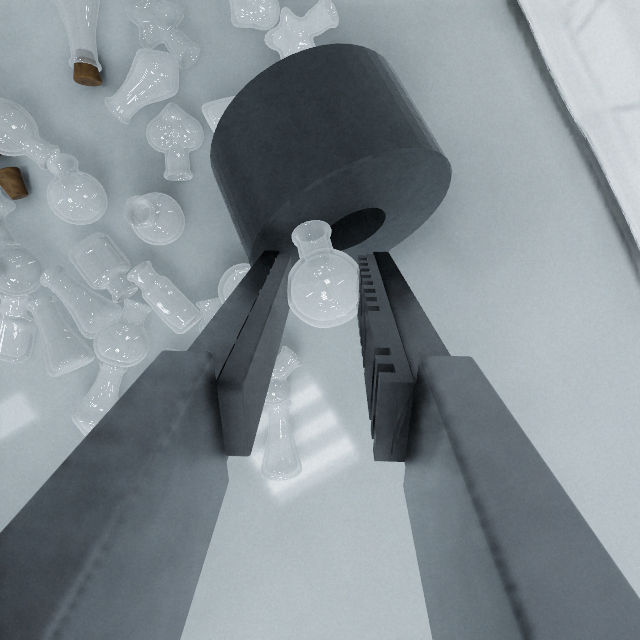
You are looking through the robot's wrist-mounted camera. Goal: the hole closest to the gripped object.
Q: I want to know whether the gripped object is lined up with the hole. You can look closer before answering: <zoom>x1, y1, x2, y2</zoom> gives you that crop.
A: <zoom>120, 100, 460, 440</zoom>
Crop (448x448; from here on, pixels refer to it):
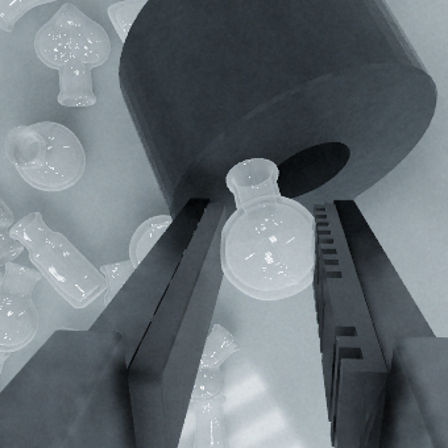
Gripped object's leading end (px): (251, 173)
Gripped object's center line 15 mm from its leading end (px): (269, 244)
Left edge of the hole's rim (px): (262, 195)
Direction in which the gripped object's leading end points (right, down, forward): [-0.23, -0.91, 0.35]
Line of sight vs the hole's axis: 65.9 degrees
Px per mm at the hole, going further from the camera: 2.0

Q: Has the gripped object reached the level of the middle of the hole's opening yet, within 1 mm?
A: Yes
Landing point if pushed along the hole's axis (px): (249, 169)
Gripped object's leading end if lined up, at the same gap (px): (308, 176)

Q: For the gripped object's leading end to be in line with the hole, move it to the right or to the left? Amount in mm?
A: 9.7 mm right

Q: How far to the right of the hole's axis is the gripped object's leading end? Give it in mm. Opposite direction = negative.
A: -9.7

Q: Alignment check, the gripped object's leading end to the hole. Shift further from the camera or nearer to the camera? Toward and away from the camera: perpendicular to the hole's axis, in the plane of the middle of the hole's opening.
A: Further

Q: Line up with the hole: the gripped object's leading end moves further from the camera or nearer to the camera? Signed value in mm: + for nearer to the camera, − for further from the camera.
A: -13.1

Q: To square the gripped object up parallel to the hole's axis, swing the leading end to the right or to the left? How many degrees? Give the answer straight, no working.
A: 8.2 degrees left

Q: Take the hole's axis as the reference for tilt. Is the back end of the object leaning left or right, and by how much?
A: Left, 8.2°

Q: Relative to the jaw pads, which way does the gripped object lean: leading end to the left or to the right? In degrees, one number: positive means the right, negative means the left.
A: -14.7

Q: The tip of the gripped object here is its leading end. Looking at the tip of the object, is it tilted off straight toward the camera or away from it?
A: Away

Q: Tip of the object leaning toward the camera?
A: No
